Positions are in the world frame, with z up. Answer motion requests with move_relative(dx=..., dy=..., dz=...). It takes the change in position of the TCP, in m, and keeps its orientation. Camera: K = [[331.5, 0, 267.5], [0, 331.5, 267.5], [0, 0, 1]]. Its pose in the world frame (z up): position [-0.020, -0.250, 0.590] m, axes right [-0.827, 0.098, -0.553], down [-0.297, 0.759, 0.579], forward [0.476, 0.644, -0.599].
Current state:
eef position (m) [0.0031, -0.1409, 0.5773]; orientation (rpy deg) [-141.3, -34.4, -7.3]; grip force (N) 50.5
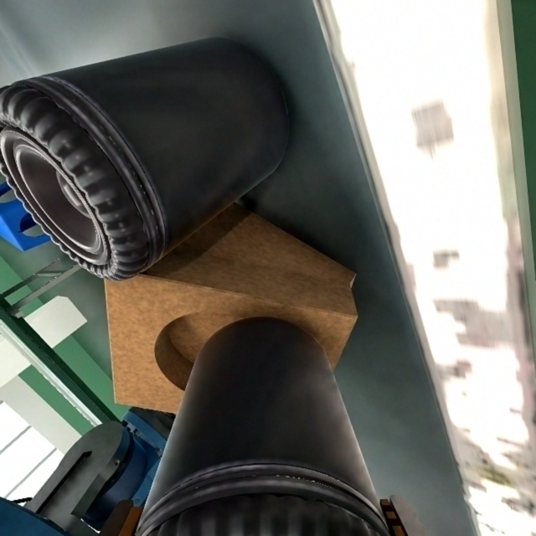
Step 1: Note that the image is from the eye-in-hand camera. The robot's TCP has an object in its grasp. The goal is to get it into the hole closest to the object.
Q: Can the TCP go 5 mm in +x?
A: move_relative(dx=0.0050, dy=0.0000, dz=0.0000)
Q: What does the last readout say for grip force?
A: 50.5 N
